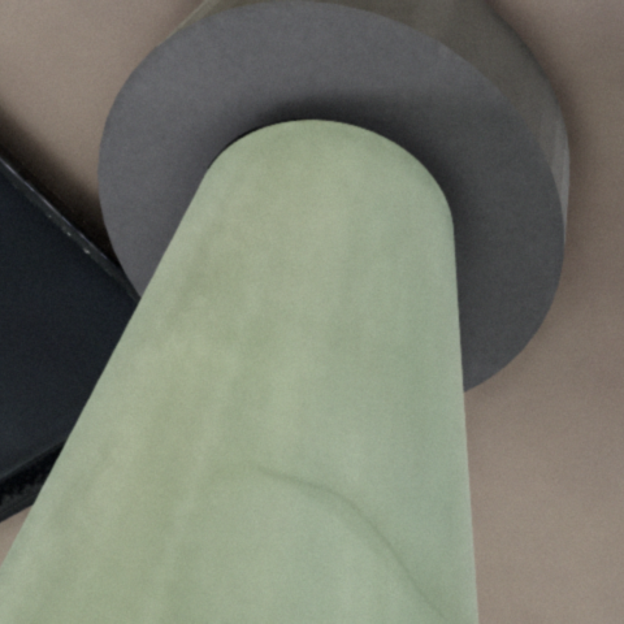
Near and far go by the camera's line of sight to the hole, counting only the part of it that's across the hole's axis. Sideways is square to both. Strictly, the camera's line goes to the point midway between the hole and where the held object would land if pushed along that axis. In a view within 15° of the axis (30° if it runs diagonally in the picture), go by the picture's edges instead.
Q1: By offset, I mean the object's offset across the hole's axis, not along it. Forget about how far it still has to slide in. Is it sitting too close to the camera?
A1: Yes
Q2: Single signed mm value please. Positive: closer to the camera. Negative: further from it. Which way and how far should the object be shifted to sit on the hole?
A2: -10
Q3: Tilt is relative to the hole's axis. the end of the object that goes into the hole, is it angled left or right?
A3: left
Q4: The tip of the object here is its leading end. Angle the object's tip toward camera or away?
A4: away
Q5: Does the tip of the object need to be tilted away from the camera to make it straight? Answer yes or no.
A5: yes
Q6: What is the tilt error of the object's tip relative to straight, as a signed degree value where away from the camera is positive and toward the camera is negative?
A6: -4°
